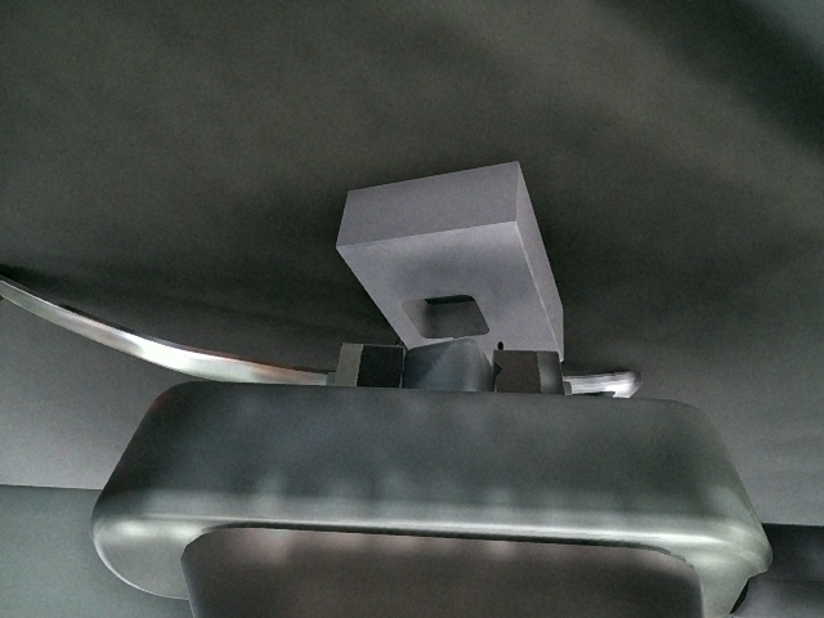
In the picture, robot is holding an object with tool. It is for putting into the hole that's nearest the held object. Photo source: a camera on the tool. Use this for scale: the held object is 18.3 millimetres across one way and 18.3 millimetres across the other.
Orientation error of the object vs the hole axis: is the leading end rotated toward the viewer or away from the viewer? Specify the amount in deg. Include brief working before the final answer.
If it were straight, the object would be seen about 62° from end-on
It's seen about 56° from end-on
Its back end leans 62 - 56 = 6° toward the viewer, so its leading end points away from the viewer
So: away, 6°
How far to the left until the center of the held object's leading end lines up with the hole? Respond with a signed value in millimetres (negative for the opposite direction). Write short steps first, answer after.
Leading end at (450, 357), hole at (446, 318)
Gap along the axis ≈ 10.8 mm
Pushed straight in, it lands at (454, 319)
Its miss has a component of 8.4 px to the right
Scale that way ≈ 3.98 px/mm
Offset = 8.4 / 3.98 = 2.1 mm
So: 2.1
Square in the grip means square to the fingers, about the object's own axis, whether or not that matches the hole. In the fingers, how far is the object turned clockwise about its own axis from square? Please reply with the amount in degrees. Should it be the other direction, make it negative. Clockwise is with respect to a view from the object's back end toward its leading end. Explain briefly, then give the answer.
Across its leading end, its midline runs from (417, 363) to (485, 350)
Square in the fingers, that would run from (414, 355) to (487, 358)
So it's rolled about 22° anticlockwise
So: -22
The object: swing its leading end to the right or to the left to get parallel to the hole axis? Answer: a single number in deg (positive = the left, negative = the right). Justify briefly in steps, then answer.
Leading end at (450, 357)
10 mm back along its center line: (449, 392)
If it were straight, that would be at (447, 394)
The difference has a component of 2.2 px to the right
At about 4.29 px/mm, that's 2.2 / 4.29 = 0.5 mm
Its back end leans asin(0.5 / 10) = 3° that way, so its leading end points to the left
So: -3
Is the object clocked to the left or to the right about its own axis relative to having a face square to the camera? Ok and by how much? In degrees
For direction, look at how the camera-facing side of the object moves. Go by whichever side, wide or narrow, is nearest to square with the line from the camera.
left, 22°
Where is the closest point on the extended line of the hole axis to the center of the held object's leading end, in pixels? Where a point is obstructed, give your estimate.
(442, 356)
